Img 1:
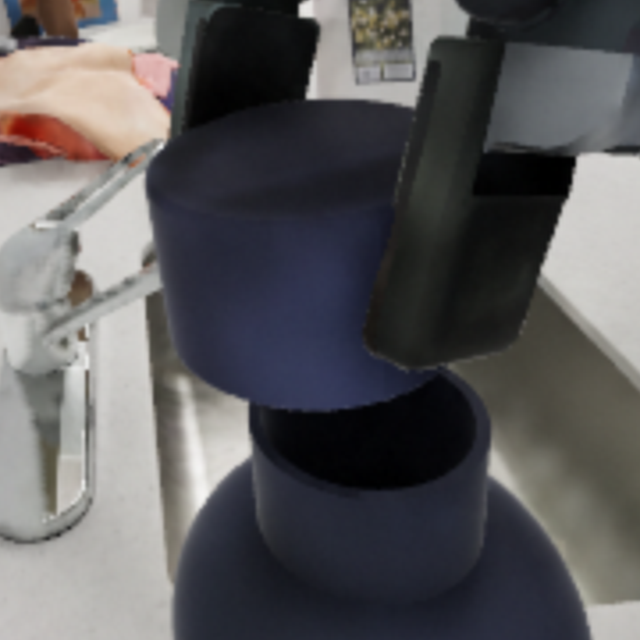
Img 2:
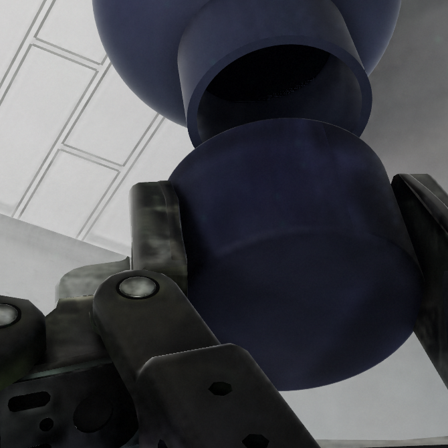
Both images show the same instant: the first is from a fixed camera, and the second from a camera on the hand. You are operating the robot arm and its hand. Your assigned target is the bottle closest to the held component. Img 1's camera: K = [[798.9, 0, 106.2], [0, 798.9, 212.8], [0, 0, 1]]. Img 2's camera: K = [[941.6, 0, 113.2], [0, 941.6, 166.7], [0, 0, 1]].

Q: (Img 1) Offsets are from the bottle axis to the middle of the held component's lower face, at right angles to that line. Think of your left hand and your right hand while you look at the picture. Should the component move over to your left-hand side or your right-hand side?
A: It should move over to the right-hand side.

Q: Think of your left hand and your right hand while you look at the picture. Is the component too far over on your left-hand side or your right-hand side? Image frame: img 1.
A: It's too far over on the left-hand side.
